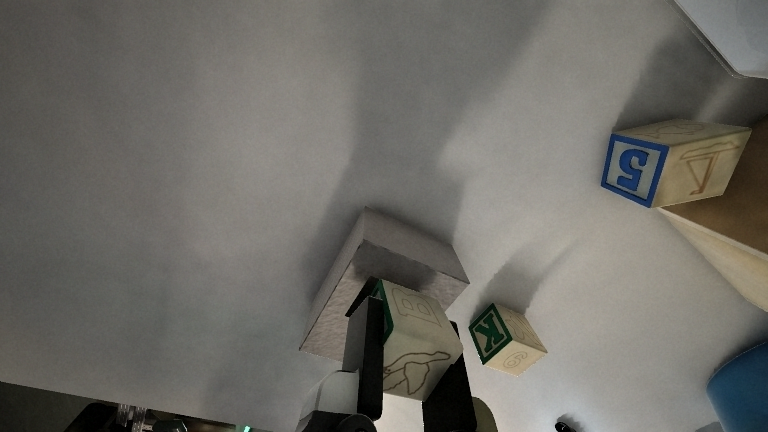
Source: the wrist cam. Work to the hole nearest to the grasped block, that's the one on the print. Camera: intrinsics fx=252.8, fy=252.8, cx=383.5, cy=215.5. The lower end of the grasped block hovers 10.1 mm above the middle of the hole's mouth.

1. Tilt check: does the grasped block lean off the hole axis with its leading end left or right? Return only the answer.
left
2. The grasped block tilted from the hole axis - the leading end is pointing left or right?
left
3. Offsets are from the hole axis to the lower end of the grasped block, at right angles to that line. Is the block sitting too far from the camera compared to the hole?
No
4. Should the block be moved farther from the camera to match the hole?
Yes
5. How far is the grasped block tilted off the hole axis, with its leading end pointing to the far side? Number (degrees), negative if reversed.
7
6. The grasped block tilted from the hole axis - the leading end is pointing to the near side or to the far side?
far side
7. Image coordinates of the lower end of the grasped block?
x=394, y=312
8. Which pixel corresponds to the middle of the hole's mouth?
x=384, y=306
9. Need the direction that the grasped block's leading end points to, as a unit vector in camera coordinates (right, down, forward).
[-0.16, -0.34, 0.93]
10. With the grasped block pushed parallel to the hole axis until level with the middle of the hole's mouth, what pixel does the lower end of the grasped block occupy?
x=393, y=296
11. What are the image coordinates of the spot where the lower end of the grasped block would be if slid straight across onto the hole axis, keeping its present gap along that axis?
x=385, y=322
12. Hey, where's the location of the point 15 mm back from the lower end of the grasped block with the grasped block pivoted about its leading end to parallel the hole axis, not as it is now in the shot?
x=397, y=341
